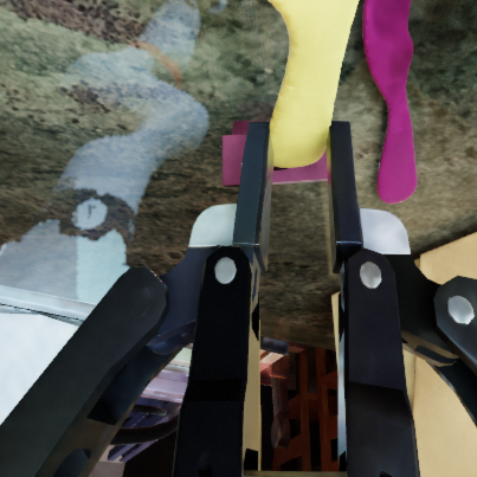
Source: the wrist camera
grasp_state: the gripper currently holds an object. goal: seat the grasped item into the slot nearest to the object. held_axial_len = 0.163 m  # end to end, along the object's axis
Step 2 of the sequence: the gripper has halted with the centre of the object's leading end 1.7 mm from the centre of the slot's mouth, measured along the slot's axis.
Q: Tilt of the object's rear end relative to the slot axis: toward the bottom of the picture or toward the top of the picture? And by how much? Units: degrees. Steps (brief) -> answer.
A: Leading end at [292, 164]
50 mm back along its center line: [298, 112]
If it were straight, that would be at [300, 152]
The difference has a component of 40.0 px toward the top of the picture
At about 3.57 px/mm, that's 40.0 / 3.57 = 11.2 mm
Its rear end leans asin(11.2 / 50) = 13° that way, so its leading end points toward the bottom of the picture
=> up, 13°
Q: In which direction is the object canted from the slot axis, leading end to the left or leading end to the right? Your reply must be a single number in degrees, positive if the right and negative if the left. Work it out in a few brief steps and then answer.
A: Leading end at [292, 164]
50 mm back along its center line: [298, 112]
If it were straight, that would be at [300, 152]
The difference has a component of 1.4 px to the left
At about 3.47 px/mm, that's 1.4 / 3.47 = 0.4 mm
Its rear end leans asin(0.4 / 50) = 0° that way
=> 0
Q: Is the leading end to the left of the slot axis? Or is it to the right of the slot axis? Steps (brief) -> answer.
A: Leading end at [292, 164], slot at [270, 163]
Gap along the axis ≈ 1.7 mm
Pushed straight in, it lands at [291, 165]
Its miss has a component of 21.5 px to the right
Scale that way ≈ 2.47 px/mm
Offset = 21.5 / 2.47 = 8.7 mm
=> right
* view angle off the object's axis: 17°
